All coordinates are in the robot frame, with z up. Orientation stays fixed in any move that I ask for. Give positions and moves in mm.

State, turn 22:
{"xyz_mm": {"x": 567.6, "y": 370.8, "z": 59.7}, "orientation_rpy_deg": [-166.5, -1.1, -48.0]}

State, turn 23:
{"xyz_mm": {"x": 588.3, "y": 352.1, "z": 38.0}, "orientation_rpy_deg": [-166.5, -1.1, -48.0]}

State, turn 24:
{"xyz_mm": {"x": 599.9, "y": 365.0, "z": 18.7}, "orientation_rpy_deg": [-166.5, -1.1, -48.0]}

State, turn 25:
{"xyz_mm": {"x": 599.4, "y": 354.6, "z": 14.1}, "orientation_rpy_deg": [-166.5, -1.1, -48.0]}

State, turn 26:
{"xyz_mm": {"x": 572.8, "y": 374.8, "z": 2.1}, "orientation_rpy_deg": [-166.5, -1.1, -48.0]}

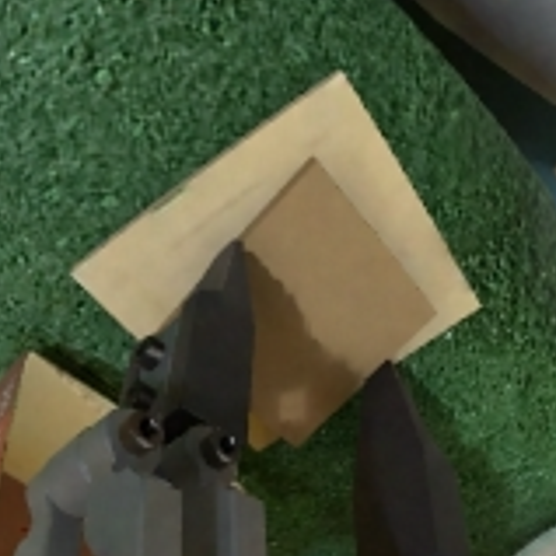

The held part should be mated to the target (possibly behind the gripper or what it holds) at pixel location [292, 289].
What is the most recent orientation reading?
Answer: [-166.5, -1.1, -48.0]

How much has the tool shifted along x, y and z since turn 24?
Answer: {"x": -27.1, "y": 9.8, "z": -16.6}
